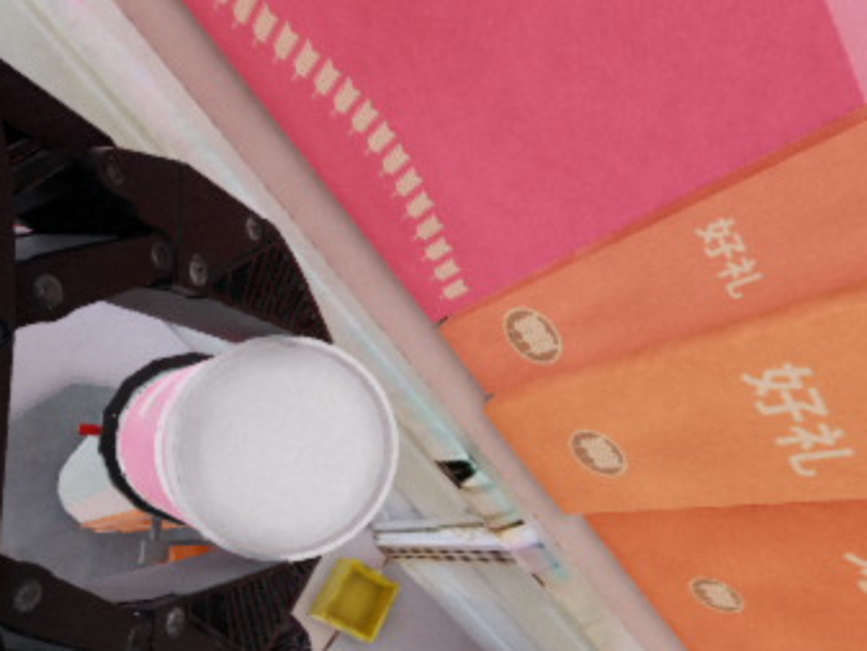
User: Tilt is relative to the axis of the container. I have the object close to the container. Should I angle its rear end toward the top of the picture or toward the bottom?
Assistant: Top

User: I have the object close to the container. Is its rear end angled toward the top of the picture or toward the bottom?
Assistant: Bottom

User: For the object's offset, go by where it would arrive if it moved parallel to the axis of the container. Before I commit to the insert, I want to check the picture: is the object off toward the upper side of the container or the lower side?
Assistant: It's off toward the lower side in the picture.

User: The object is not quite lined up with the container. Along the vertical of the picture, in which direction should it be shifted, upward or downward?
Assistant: Upward

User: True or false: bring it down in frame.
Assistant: False

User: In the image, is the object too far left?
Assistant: Yes

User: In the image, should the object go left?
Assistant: No

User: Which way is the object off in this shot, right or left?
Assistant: It's off to the left.
